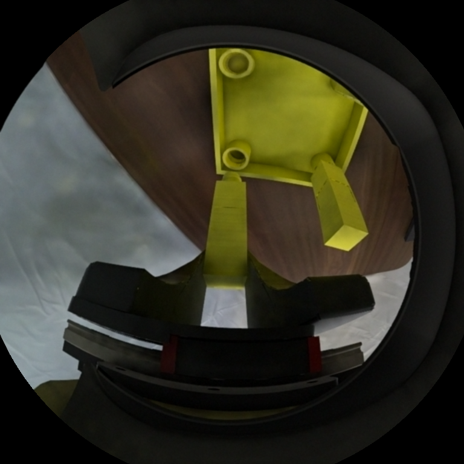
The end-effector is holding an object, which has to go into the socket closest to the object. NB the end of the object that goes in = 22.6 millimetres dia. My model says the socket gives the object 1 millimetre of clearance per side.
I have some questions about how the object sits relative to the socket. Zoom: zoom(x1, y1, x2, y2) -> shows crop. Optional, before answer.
zoom(170, 110, 300, 240)
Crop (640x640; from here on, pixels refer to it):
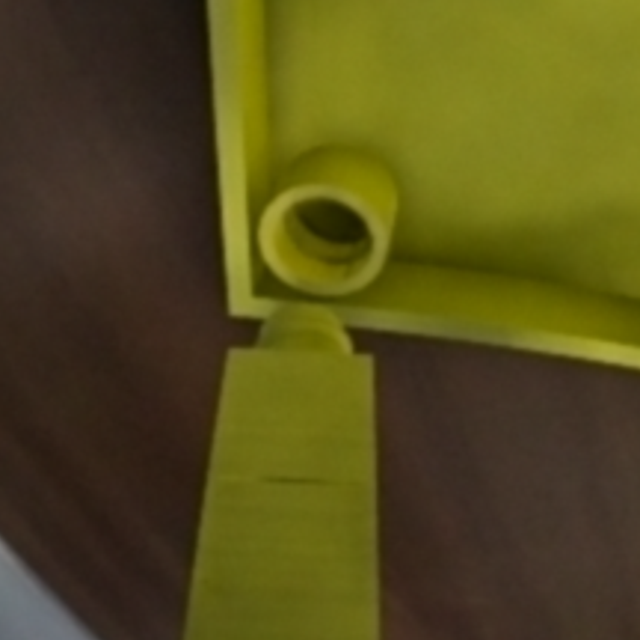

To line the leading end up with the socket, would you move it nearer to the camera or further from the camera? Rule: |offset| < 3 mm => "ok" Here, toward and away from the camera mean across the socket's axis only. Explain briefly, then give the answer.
Leading end at (302, 336), socket at (322, 241)
Gap along the axis ≈ 19.8 mm
Pushed straight in, it lands at (316, 292)
Its miss has a component of 50.4 px further from the camera
Scale that way ≈ 3.31 px/mm
Offset = 50.4 / 3.31 = 15.2 mm
So: Nearer

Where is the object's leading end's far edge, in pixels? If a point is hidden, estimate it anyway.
(292, 368)

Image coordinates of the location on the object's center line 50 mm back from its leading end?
(292, 487)

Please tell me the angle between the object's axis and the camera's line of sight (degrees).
37 degrees

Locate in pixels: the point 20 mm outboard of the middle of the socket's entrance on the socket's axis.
(308, 283)

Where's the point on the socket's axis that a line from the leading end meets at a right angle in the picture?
(308, 283)

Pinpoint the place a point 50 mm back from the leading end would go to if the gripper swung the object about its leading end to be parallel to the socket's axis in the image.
(257, 481)
